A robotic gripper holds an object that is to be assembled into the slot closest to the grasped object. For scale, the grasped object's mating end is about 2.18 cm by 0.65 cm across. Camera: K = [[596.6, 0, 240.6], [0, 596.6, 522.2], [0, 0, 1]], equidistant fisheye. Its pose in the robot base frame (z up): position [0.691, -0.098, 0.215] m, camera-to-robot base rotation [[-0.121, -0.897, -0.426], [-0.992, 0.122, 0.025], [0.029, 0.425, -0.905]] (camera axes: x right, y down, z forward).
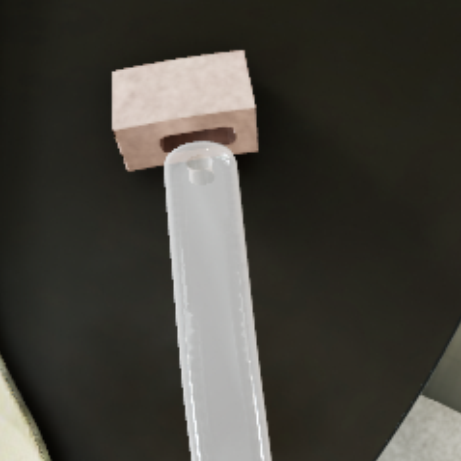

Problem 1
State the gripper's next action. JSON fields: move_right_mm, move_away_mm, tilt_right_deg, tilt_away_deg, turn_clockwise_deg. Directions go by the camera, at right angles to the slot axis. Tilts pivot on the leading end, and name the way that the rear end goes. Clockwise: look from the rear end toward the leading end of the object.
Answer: {"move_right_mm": 0.2, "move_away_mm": 0.0, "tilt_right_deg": 0, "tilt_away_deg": 9, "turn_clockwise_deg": -3}

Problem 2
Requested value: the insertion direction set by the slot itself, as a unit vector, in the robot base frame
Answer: [0.85, 0.00, -0.53]

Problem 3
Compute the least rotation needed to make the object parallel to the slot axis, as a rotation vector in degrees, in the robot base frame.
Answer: [0, -9, 0]

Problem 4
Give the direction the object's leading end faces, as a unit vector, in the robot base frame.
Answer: [0.76, 0.00, -0.65]
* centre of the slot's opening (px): (198, 140)
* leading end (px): (198, 146)
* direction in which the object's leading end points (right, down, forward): [-0.11, -0.96, 0.26]
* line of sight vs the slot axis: 46 degrees
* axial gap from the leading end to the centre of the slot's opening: 2.9 mm
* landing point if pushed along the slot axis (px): (197, 140)
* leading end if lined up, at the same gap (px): (198, 146)
